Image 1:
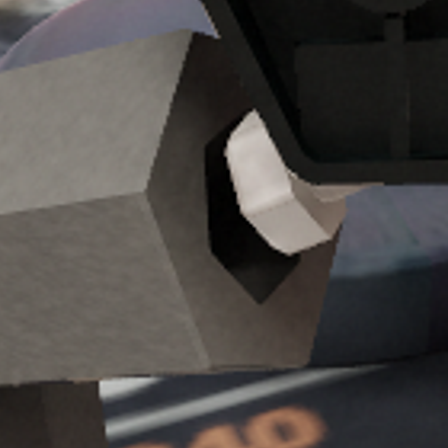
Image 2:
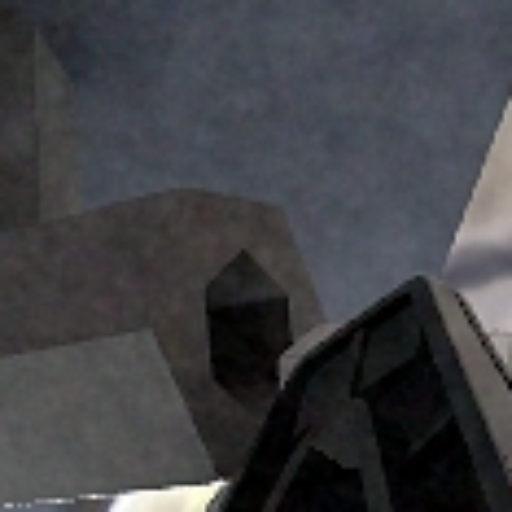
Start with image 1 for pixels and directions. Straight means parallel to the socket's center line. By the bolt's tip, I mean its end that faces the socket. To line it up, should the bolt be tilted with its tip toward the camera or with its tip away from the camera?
Tilt it 8° with its tip away from the camera.

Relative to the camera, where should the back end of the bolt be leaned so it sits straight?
Toward the camera

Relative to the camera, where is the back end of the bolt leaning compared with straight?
Away from the camera

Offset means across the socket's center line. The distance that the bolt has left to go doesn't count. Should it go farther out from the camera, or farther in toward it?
Farther out from the camera, 5.2 mm.

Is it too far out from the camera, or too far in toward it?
Too far in toward the camera, 5.2 mm.

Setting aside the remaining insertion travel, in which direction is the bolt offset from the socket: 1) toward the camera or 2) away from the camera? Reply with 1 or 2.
1

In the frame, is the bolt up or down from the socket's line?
It's up from the line in the frame.

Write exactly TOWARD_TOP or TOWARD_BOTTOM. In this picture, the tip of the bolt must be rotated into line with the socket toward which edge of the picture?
TOWARD_TOP

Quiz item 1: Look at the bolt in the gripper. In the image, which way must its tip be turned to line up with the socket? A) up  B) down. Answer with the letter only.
A
